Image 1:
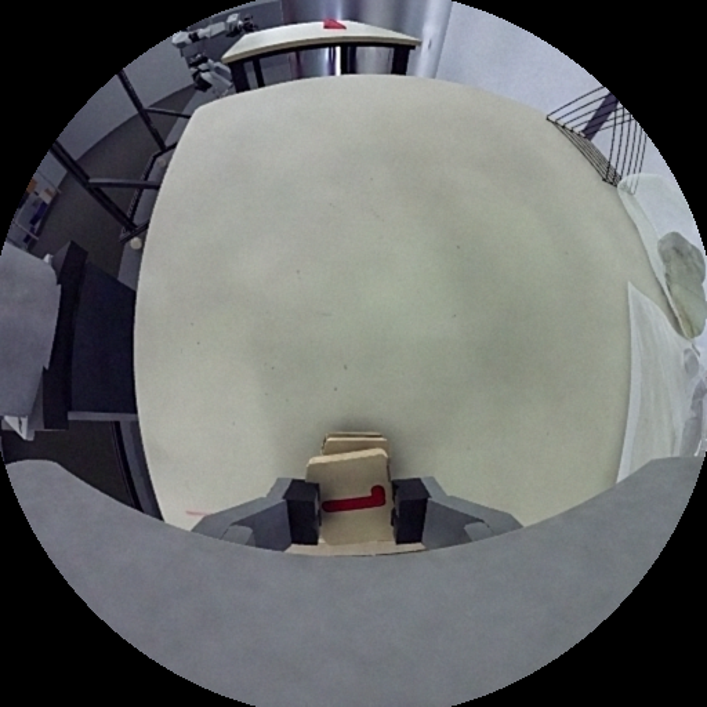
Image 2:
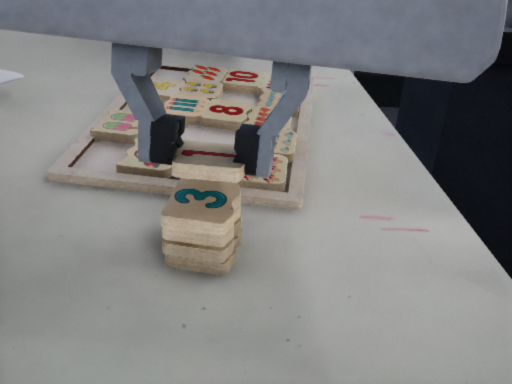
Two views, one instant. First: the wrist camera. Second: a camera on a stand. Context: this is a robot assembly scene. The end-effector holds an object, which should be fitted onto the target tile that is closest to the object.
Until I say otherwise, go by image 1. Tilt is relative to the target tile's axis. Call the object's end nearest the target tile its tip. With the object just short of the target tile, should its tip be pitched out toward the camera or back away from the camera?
Back away from the camera
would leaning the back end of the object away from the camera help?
no
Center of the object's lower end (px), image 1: (351,497)
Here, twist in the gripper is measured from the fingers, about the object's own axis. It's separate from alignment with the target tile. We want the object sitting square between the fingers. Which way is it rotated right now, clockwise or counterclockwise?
Right now it's rotated counterclockwise, by 9°.
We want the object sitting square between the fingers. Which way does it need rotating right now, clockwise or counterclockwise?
It needs rotating clockwise, by 9°.
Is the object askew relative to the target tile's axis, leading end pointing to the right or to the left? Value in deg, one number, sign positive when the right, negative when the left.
1
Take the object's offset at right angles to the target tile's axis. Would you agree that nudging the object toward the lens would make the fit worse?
No
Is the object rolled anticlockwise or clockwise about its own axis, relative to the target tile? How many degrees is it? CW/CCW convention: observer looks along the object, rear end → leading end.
Anticlockwise, 9 deg
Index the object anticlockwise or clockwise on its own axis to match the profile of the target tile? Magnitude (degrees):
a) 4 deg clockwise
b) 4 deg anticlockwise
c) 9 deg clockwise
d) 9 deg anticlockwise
c
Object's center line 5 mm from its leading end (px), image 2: (210,155)
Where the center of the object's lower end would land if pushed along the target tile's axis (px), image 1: (351,485)
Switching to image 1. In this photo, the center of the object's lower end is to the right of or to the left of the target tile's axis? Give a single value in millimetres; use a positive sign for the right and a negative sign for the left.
-1.7
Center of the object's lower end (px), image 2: (209,167)
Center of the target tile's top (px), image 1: (355,481)
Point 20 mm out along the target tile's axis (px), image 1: (356,499)
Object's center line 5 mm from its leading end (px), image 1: (351,504)
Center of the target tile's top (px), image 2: (204,198)
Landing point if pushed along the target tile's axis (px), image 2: (208,196)
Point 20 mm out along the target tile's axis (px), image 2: (205,154)
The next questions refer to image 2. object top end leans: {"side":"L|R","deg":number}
{"side":"R","deg":2}
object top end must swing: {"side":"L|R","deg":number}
{"side":"L","deg":2}
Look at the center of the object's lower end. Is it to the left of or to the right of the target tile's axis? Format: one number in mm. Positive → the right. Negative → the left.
1.9
